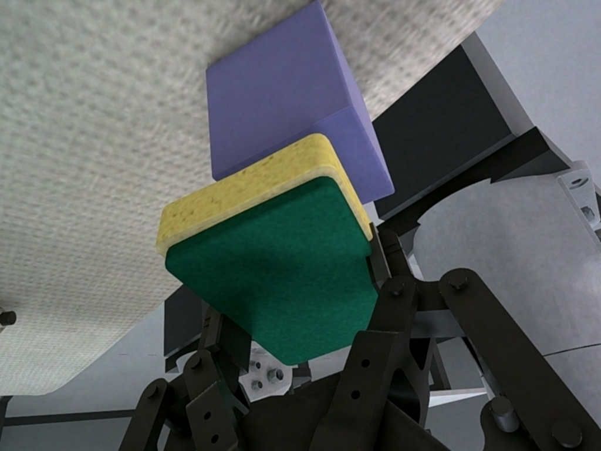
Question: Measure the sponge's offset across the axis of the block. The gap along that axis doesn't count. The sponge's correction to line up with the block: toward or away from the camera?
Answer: Toward
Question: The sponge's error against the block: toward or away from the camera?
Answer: Away
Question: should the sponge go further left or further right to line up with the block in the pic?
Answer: further right
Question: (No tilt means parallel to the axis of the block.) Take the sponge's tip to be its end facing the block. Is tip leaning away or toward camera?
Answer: away
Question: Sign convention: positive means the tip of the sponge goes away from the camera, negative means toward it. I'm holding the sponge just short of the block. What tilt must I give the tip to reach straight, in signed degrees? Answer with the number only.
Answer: -15
